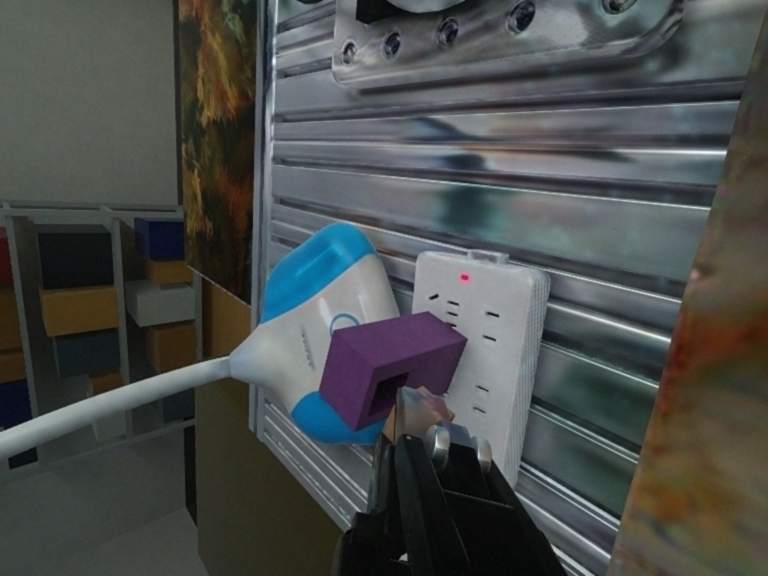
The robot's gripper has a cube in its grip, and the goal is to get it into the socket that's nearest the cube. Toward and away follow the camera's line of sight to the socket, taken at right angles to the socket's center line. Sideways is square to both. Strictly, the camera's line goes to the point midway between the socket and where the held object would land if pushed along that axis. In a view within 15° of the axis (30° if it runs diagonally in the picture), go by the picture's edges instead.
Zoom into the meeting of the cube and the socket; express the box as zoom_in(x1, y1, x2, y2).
zoom_in(330, 340, 440, 450)
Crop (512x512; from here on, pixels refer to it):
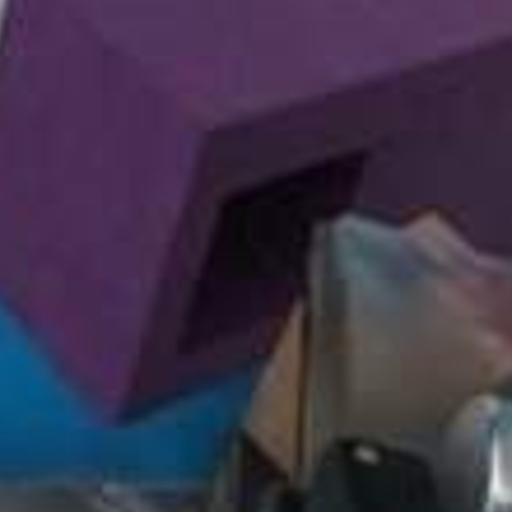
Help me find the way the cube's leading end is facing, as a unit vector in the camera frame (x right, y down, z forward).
[-0.68, -0.53, 0.51]
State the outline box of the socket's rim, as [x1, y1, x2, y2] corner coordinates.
[172, 145, 371, 360]
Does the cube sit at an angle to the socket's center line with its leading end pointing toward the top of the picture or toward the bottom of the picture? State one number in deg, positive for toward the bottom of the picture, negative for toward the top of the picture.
-0.1
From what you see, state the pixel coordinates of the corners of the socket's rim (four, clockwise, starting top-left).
(224, 195), (371, 145), (317, 300), (172, 360)
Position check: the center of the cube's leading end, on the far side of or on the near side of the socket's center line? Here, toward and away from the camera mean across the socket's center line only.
Near side
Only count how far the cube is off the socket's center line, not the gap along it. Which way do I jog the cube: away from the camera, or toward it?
away
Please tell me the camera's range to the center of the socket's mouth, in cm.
19.7 cm
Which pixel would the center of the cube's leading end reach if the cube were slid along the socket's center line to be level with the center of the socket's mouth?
(254, 237)
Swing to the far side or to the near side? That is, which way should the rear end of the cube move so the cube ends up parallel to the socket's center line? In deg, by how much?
Near side, 7.7 deg
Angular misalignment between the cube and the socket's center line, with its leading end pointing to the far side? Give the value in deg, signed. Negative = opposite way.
-7.7
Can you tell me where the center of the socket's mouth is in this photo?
(273, 250)
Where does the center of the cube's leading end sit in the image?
(337, 316)
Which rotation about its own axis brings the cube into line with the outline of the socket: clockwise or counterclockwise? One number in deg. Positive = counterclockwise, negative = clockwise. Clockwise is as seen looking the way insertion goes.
0.0
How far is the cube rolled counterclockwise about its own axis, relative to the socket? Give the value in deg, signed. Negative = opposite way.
0.0
